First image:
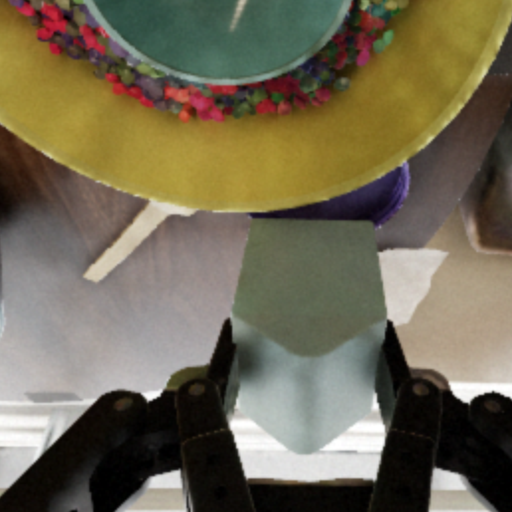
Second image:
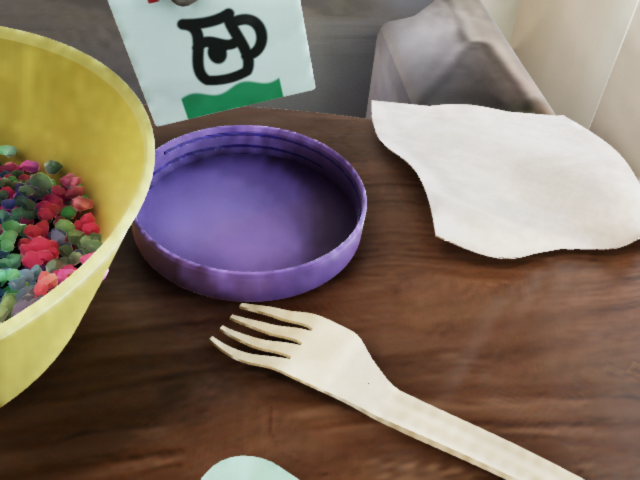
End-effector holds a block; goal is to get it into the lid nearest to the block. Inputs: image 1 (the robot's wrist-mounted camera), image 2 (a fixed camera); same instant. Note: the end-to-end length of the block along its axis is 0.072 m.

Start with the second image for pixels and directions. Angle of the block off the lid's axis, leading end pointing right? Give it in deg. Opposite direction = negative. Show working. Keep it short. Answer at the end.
Leading end at (227, 67)
20 mm back along its center line: (212, 12)
If it were straight, that would be at (227, 10)
The difference has a component of 14.7 px left
At about 3.2 px/mm, that's 14.7 / 3.2 = 4.6 mm
Its tail end leans asin(4.6 / 20) = 13° that way, so its leading end points right
=> 13

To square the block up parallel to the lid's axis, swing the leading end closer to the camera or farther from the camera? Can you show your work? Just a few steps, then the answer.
Leading end at (227, 67)
20 mm back along its center line: (212, 12)
If it were straight, that would be at (227, 10)
The difference has a component of 1.2 px closer to the camera
At about 1.4 px/mm, that's 1.2 / 1.4 = 0.9 mm
Its tail end leans asin(0.9 / 20) = 3° that way, so its leading end points farther from the camera
=> Closer

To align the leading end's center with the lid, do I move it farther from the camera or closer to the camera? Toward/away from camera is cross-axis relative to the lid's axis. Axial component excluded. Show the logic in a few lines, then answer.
The second image: leading end at (227, 67), lid at (249, 190)
The first image: leading end at (310, 266), lid at (322, 188)
Let g be the gap along the axis, d the offset away from the second image's camera, and s the offset to the right in the second image
s ≈ -7.8 mm
In the second image it looks 40.8 mm out along the axis: 0.78 g + 0.62 d + 0.01 s = 40.8
In the first image it looks -5.8 mm across the axis (right is positive): 0.99 d - 0.17 s = -5.8
Solving: g = 58.1 mm, d = -7.2 mm
=> Farther
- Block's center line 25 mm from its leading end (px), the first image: (309, 306)
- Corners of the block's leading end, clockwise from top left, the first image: (251, 216), (373, 220), (362, 309), (255, 306)
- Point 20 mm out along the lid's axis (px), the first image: (322, 216)
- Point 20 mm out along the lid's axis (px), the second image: (249, 148)
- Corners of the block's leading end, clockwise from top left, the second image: (151, 47), (290, 14), (316, 90), (154, 129)
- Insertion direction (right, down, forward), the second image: [-0.08, 0.74, 0.67]
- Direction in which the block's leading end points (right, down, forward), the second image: [0.15, 0.69, 0.71]
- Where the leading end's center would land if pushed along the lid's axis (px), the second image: (229, 201)
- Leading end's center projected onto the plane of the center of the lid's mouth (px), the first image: (310, 177)

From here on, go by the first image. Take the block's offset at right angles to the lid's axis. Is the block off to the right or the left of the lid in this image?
The left

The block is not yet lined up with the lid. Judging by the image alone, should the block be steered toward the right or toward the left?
Toward the right
